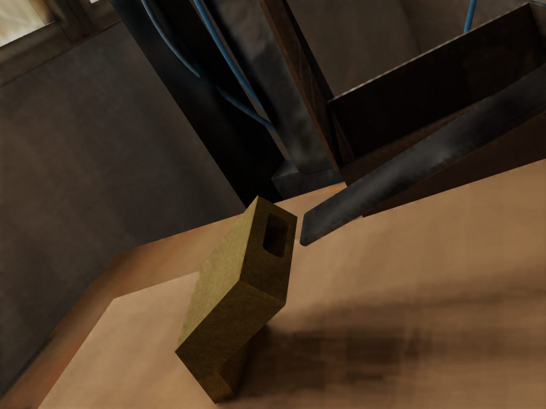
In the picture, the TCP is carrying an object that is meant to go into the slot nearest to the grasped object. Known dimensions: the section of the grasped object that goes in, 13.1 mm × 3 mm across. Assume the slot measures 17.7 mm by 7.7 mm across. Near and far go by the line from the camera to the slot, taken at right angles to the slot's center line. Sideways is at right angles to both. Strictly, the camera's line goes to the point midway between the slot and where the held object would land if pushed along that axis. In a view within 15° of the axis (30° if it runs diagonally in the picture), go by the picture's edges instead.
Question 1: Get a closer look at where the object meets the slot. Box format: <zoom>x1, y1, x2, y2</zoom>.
<zoom>220, 120, 430, 330</zoom>
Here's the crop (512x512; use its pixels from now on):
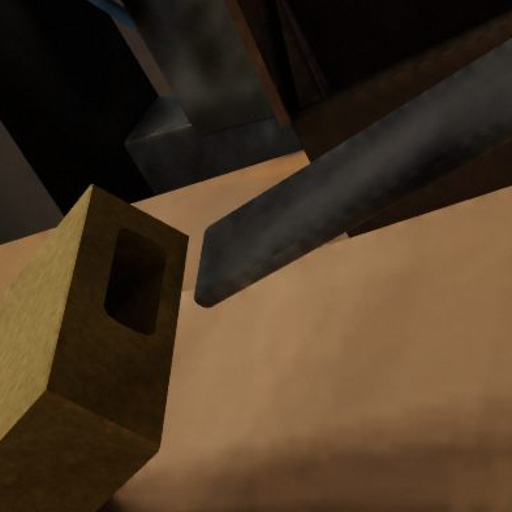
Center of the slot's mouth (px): x=136, y=280
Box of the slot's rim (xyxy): [103, 228, 166, 335]
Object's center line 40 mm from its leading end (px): x=429, y=135
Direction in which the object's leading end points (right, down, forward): [-0.61, 0.42, 0.67]
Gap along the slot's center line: 2.6 mm
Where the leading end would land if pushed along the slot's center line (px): x=194, y=280
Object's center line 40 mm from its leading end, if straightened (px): x=390, y=70

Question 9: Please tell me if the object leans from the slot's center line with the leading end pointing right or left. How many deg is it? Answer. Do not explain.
Left, 12°

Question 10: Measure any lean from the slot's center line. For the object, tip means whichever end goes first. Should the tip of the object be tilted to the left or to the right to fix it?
The tip should be tilted to the right.

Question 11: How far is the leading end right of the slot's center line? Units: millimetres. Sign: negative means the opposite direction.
5.7

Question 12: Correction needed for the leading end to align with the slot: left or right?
Left

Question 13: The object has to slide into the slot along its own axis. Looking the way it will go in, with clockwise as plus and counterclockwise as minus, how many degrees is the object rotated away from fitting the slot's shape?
-4°

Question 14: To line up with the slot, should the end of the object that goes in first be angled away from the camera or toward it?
toward

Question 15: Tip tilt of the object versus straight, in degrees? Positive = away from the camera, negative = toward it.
+6°

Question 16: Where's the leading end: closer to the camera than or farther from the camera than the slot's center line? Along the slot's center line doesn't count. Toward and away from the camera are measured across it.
Farther

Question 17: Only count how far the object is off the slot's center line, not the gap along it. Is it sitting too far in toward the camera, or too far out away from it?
Too far out away from it
